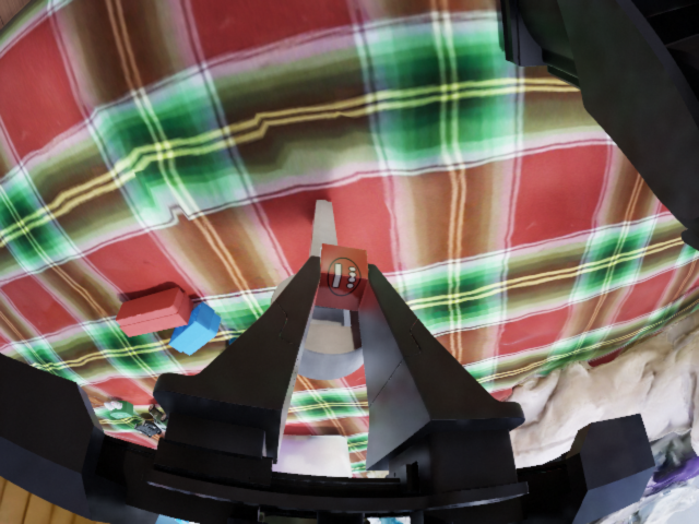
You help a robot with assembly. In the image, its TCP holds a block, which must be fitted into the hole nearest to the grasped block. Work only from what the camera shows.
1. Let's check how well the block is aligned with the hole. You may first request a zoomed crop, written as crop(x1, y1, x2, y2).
crop(280, 230, 400, 350)
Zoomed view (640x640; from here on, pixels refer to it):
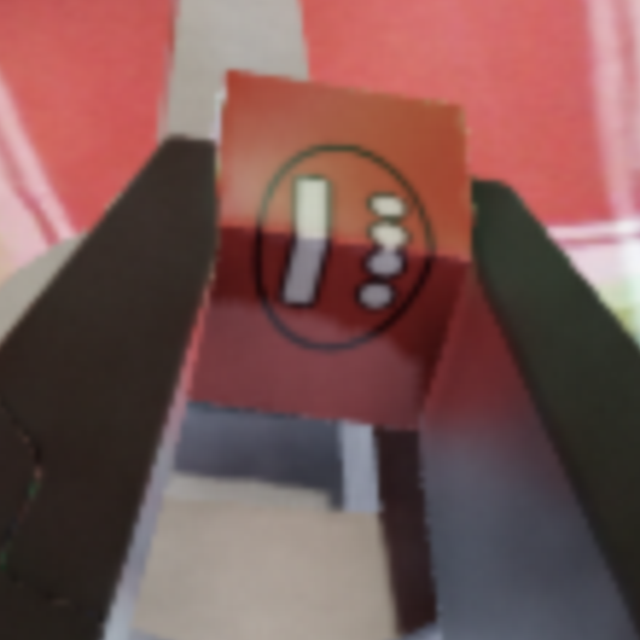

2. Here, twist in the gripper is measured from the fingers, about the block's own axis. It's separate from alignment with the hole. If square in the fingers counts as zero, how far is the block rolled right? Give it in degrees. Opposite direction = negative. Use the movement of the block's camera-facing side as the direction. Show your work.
Across its leading end, its midline runs from (184, 319) to (418, 351)
Square in the fingers, that would run from (184, 319) to (418, 350)
So it's rolled about 0°
=> 0

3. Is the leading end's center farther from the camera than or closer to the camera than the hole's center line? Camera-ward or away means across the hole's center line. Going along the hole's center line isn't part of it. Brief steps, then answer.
Leading end at (301, 335), hole at (251, 411)
Gap along the axis ≈ 5.0 mm
Pushed straight in, it lands at (290, 380)
Its miss has a component of 39.6 px farther from the camera
Scale that way ≈ 9.72 px/mm
Offset = 39.6 / 9.72 = 4.1 mm
=> Farther

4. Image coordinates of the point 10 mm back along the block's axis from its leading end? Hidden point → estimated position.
(326, 237)

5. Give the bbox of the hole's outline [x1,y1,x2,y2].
[126, 314, 380, 513]

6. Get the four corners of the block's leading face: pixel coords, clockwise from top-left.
(191, 241), (414, 273), (421, 435), (176, 403)

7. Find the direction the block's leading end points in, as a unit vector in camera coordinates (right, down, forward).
[-0.20, 0.75, 0.63]
